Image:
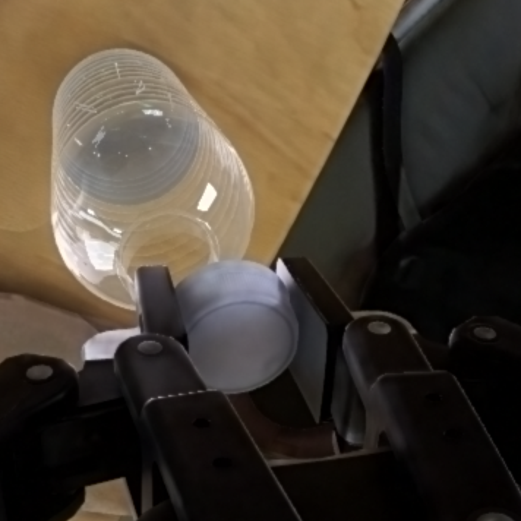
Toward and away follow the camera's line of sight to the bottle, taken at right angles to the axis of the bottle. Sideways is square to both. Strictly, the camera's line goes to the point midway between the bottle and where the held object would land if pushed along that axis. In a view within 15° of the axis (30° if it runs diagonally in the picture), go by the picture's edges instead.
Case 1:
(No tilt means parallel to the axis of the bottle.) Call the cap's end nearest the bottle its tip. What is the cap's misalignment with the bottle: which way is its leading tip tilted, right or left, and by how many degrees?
Right, 4 degrees

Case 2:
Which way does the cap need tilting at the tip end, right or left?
Left

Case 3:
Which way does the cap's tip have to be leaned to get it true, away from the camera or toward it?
Away

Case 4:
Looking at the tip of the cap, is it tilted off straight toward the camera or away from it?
Toward

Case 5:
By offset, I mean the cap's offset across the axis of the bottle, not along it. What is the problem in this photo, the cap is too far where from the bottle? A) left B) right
B
